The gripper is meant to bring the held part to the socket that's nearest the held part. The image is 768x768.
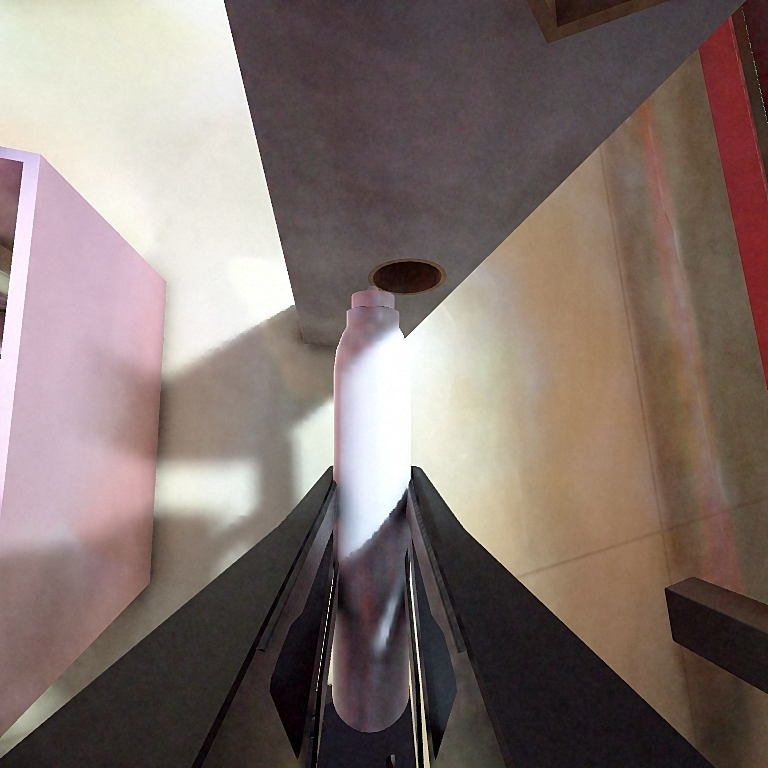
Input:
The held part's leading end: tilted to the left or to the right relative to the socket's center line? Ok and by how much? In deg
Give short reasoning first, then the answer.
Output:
Leading end at (373, 286)
50 mm back along its center line: (372, 453)
If it were straight, that would be at (372, 457)
The difference has a component of 1.7 px to the left
At about 3.45 px/mm, that's 1.7 / 3.45 = 0.5 mm
Its tail end leans asin(0.5 / 50) = 1° that way, so its leading end points to the right
=> right, 1°

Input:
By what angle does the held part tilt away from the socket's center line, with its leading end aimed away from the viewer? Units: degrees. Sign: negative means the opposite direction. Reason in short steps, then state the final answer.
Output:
If it were straight, the held part would be seen about 65° from end-on
It's seen about 72° from end-on
Its tail end leans 72 - 65 = 7° away from the viewer, so its leading end points toward the viewer
=> -7

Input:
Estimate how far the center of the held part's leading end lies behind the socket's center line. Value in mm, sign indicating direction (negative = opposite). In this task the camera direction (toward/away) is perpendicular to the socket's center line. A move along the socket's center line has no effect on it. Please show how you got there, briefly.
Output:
Leading end at (373, 286), socket at (406, 279)
Gap along the axis ≈ 7.9 mm
Pushed straight in, it lands at (373, 261)
Its miss has a component of 18.6 px toward the viewer
Scale that way ≈ 1.54 px/mm
Offset = 18.6 / 1.54 = 12.1 mm
=> -12.1

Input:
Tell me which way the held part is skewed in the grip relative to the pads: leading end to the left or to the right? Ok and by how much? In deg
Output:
0°

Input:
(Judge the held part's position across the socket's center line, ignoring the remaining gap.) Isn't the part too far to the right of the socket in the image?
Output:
No

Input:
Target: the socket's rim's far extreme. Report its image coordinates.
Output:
(405, 293)

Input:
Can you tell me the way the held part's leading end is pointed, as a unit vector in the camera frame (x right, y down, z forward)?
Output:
[0.01, -1.00, -0.01]

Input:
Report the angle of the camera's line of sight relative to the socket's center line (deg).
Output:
64°
